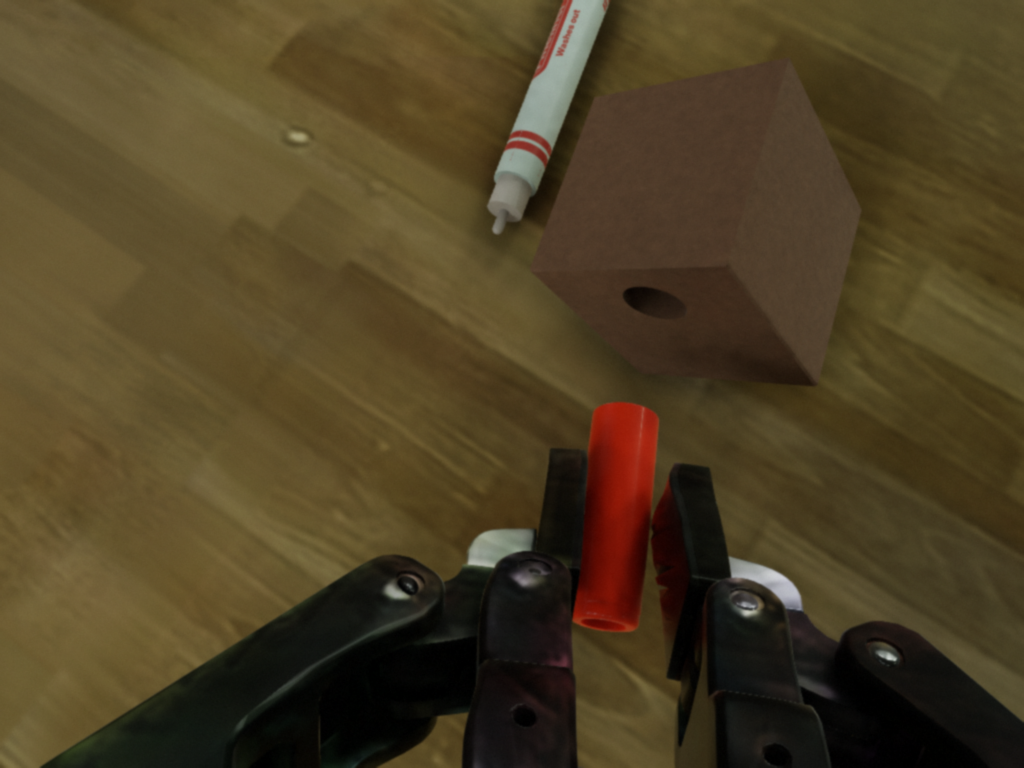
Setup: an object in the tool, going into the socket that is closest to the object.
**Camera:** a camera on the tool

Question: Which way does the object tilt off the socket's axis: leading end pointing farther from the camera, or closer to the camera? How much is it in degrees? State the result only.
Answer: farther, 10°

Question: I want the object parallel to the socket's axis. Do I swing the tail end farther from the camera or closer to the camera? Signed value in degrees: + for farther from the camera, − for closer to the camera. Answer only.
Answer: 10

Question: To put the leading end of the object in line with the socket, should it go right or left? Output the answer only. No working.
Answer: left

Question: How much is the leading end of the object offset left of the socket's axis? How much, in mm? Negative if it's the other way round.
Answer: -1.6

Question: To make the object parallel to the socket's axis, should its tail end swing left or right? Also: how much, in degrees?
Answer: left, 10°

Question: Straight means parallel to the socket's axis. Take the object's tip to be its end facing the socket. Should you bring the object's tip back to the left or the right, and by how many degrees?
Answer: The right, 10°

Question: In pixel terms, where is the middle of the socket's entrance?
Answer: (654, 303)

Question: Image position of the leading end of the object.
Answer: (625, 416)

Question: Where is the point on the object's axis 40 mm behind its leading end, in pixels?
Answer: (606, 599)

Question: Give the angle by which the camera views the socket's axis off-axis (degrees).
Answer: 65°

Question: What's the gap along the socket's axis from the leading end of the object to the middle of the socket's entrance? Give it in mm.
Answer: 27.8 mm

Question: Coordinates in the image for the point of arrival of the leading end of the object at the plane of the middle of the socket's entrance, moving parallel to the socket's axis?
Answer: (661, 305)

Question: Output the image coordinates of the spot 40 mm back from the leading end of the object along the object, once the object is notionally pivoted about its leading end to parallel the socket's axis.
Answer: (568, 594)

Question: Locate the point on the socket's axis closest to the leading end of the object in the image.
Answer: (618, 414)
